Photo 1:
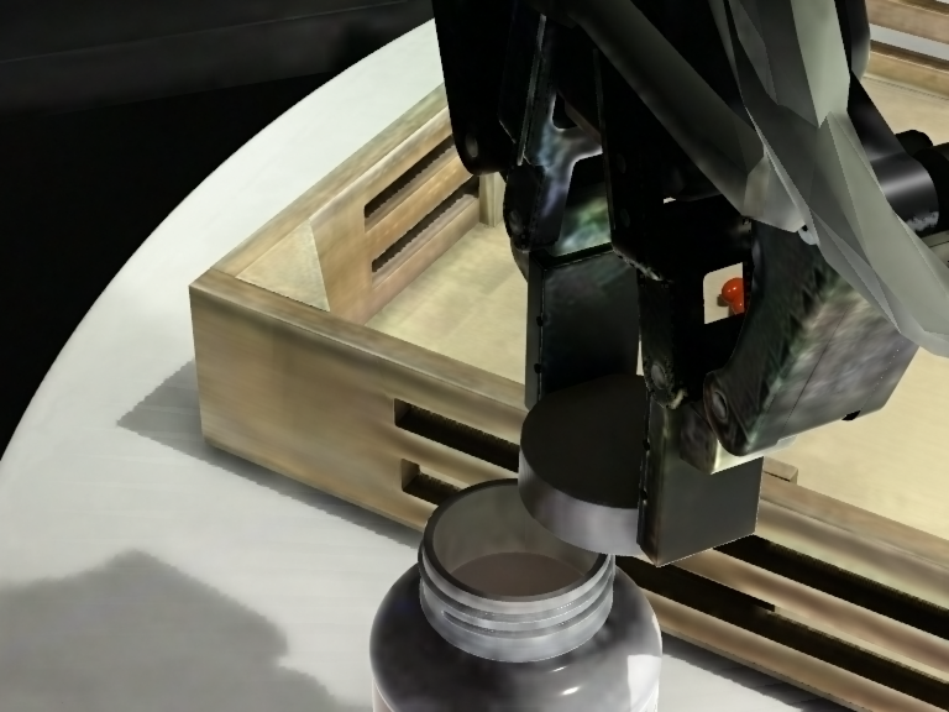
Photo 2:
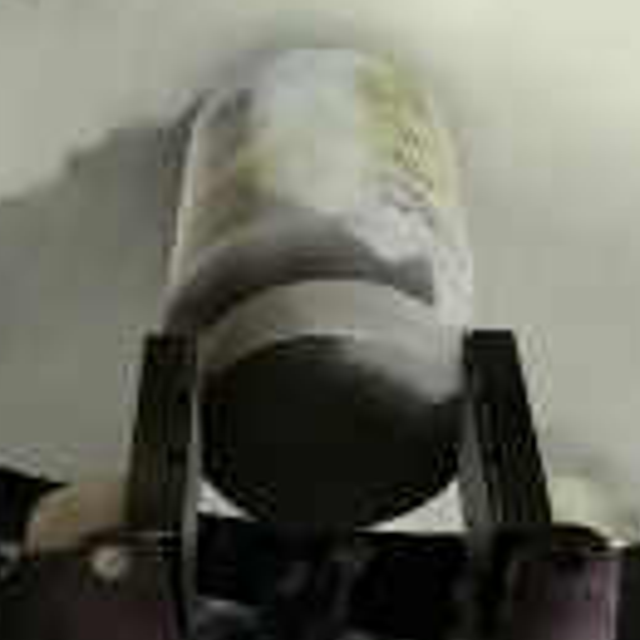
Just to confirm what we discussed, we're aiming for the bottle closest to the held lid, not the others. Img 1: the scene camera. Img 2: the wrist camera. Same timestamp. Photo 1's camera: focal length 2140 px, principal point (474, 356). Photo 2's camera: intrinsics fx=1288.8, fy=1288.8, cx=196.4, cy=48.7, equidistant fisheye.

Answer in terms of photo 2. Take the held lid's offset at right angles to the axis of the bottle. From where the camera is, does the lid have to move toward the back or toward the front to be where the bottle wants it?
back
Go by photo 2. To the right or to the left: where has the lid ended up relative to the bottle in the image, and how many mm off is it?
To the right, 1.5 mm
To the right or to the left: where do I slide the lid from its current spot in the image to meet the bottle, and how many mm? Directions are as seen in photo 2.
To the left, 1.5 mm
